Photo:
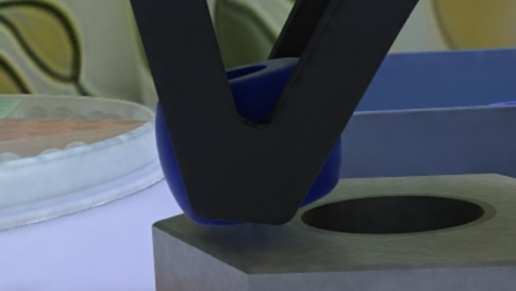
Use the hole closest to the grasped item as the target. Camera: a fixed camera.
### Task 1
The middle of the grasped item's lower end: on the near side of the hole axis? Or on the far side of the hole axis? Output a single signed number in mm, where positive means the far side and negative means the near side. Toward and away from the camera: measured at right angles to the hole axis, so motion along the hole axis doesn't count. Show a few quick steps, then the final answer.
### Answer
Leading end at [265, 204], hole at [392, 213]
Gap along the axis ≈ 3.5 mm
Pushed straight in, it lands at [266, 225]
Its miss has a component of 6.7 px to the near side
Scale that way ≈ 1.3 px/mm
Offset = 6.7 / 1.3 = 5.2 mm
=> -5.2
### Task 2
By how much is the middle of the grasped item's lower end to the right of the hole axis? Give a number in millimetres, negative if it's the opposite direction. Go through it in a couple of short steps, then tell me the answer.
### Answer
Leading end at [265, 204], hole at [392, 213]
Gap along the axis ≈ 3.5 mm
Pushed straight in, it lands at [266, 225]
Its miss has a component of 125.9 px left
Scale that way ≈ 6.22 px/mm
Offset = 125.9 / 6.22 = 20.2 mm
=> -20.2
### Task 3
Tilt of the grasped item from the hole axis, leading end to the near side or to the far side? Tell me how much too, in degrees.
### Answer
Far side, 2°
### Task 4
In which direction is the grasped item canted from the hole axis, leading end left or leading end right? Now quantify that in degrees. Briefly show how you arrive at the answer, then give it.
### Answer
Leading end at [265, 204]
20 mm back along its center line: [234, 82]
If it were straight, that would be at [259, 78]
The difference has a component of 24.7 px left
At about 6.44 px/mm, that's 24.7 / 6.44 = 3.8 mm
Its upper end leans asin(3.8 / 20) = 11° that way, so its leading end points right
=> Right, 11°
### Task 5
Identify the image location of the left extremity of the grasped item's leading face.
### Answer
[189, 222]
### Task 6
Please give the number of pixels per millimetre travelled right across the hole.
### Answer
6.1
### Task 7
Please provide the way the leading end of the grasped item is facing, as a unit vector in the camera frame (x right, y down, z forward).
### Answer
[0.23, 0.96, 0.18]
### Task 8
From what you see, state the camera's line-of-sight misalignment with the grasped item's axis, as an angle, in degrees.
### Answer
78°
